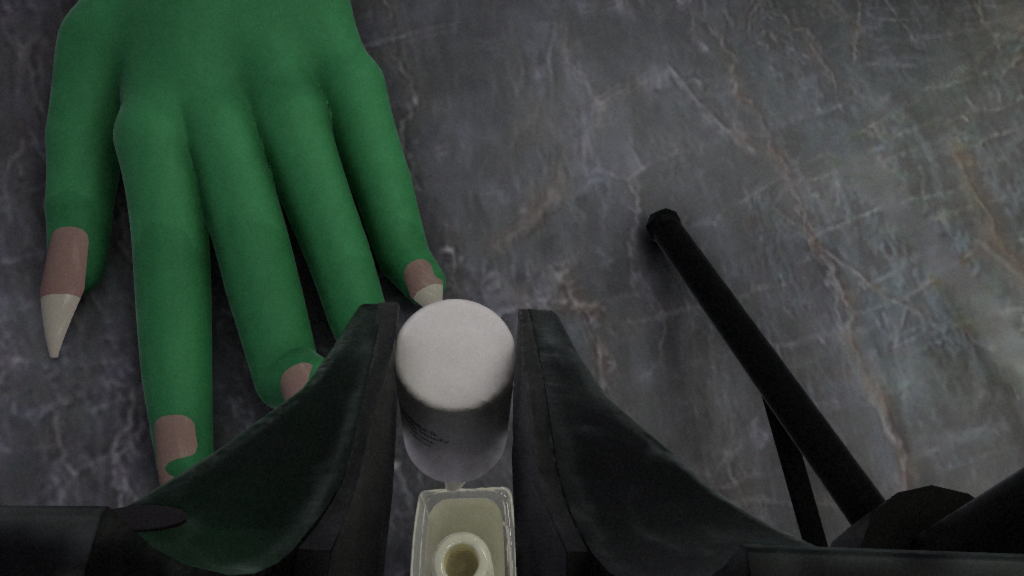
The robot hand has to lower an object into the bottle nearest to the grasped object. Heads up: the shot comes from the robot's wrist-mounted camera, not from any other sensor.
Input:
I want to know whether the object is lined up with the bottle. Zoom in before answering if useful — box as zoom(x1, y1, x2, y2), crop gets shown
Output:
zoom(380, 376, 580, 576)
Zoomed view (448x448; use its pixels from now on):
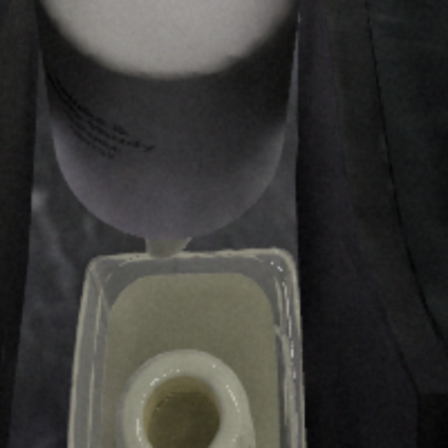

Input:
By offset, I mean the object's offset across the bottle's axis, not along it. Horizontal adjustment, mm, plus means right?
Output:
0.9 mm

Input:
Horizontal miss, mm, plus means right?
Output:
-0.9 mm

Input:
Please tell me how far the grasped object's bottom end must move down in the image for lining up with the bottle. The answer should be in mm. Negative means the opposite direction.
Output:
+9.4

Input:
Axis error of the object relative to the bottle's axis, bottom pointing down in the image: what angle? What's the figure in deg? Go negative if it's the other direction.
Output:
+2

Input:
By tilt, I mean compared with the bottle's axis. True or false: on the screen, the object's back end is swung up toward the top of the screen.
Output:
True

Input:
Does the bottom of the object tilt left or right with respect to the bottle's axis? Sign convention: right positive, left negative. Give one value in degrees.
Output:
-1

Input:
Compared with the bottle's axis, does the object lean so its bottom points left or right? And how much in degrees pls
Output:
left, 1°
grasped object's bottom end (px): (170, 244)
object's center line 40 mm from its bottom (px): (168, 61)
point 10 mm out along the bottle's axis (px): (180, 393)
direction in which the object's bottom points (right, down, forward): [-0.04, 0.45, 0.89]

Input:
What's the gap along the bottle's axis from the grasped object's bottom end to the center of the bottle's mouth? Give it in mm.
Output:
Unclear from nearly end-on: probably 1 to 23 mm. A side view would settle it.
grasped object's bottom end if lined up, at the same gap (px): (178, 367)
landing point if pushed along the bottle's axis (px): (174, 304)
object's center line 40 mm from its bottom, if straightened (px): (158, 82)
